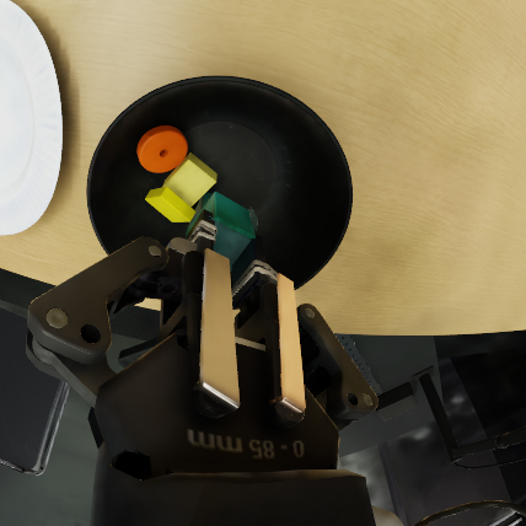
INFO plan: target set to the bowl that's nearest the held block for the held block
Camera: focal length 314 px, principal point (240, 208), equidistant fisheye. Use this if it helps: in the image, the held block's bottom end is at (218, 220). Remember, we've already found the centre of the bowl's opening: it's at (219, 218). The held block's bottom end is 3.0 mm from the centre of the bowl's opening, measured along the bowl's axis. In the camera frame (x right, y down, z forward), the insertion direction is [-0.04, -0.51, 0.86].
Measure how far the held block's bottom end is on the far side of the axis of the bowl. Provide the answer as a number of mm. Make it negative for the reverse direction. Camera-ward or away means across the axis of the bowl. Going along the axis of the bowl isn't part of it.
-0.5
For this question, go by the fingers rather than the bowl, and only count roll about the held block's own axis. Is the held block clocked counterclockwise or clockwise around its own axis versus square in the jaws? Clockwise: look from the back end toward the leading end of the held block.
clockwise
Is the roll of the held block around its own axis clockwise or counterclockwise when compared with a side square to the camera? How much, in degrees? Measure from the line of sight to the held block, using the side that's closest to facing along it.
clockwise, 35°
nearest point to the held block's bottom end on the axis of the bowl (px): (219, 221)
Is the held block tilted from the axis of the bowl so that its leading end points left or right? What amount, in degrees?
left, 2°
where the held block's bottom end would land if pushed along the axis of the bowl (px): (218, 218)
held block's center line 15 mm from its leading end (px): (219, 234)
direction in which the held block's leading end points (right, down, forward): [-0.08, -0.50, 0.86]
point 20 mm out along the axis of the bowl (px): (218, 237)
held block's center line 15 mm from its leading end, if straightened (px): (218, 235)
